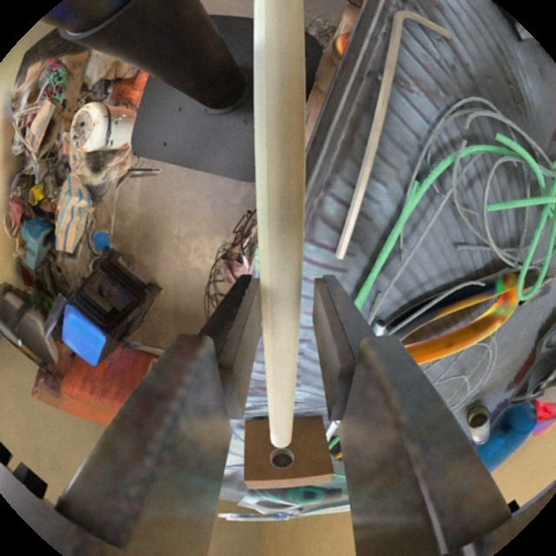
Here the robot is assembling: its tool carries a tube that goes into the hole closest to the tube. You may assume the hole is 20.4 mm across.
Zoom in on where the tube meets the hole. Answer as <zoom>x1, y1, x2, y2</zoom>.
<zoom>210, 380, 330, 500</zoom>
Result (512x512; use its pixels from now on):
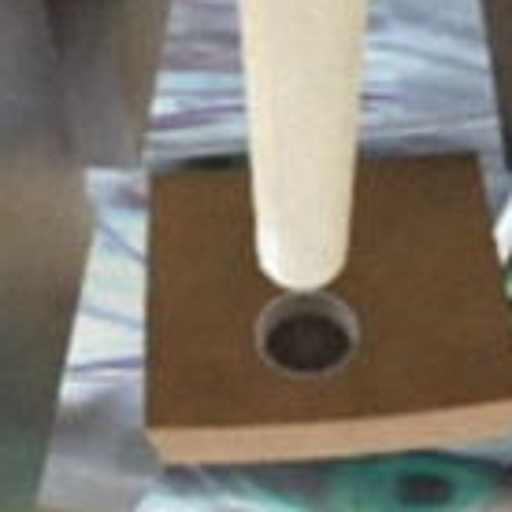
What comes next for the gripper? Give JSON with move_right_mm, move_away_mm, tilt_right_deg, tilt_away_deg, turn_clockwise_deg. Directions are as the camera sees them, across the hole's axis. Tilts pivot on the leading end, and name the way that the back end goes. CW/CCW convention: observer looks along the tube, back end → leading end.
{"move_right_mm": 0.3, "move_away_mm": 5.8, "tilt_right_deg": -1, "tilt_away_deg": 2, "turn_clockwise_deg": 0}
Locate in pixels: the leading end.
[302, 253]
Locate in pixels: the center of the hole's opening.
[306, 332]
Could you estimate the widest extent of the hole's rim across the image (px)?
95 px
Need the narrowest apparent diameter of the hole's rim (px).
79 px
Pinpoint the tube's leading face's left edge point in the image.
[258, 254]
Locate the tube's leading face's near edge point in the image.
[303, 291]
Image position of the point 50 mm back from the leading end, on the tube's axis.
[302, 115]
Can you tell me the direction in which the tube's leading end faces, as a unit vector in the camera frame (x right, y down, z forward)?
[0.01, 0.88, 0.48]
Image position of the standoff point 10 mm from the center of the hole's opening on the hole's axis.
[306, 317]
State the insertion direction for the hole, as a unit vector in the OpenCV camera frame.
[0.03, 0.89, 0.45]
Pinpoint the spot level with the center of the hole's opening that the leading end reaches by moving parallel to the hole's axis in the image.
[306, 355]
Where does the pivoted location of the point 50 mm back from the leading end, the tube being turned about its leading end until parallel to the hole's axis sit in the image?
[296, 106]
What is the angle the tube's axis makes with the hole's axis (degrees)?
2°
